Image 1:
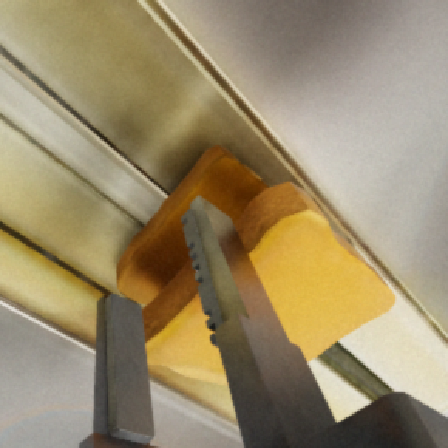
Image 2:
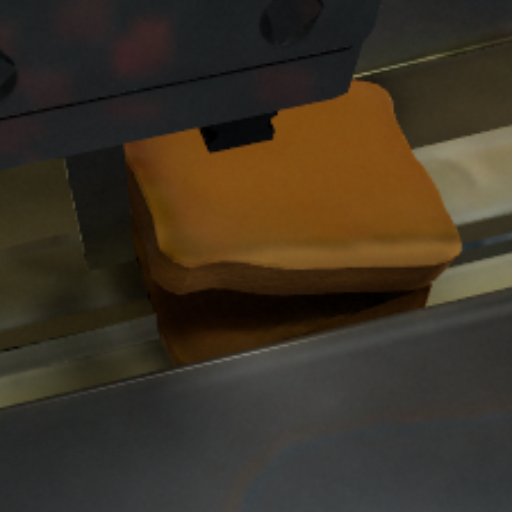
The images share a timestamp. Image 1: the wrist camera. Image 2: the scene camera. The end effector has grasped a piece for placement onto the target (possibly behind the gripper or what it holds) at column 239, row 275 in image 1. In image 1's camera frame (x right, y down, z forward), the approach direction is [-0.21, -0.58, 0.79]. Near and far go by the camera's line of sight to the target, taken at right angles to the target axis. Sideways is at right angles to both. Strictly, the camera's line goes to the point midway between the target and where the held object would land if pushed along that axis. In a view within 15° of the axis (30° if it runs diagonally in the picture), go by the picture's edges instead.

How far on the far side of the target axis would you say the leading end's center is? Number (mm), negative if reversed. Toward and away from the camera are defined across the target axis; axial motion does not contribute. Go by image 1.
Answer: -0.4
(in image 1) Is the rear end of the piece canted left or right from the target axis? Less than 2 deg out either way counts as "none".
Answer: none
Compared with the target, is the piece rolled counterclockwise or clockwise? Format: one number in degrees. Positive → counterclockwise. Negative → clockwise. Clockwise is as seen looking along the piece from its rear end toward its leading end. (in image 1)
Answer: -5
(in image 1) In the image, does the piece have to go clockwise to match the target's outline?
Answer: No.
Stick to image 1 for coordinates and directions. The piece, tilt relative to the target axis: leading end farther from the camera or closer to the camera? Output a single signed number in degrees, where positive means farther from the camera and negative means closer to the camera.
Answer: -19
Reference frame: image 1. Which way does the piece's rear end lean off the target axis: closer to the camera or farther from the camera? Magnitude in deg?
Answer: Farther, 19 deg
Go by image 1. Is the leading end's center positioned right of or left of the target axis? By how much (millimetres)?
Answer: Right, 3.6 mm
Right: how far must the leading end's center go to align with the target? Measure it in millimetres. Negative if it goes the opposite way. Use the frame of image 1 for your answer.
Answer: -3.6
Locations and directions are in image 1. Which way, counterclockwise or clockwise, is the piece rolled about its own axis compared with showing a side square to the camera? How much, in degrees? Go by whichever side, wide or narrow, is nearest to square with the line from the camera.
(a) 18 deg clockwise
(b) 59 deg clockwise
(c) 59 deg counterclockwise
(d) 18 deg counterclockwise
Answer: d
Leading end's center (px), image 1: [261, 298]
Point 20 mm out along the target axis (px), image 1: [253, 304]
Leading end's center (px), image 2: [268, 194]
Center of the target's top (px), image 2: [269, 248]
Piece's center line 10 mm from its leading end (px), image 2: [279, 169]
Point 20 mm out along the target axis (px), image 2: [269, 202]
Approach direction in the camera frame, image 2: [0.13, 0.55, 0.83]
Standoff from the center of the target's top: 19.7 mm
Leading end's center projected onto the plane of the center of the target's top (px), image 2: [269, 239]
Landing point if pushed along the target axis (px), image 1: [247, 270]
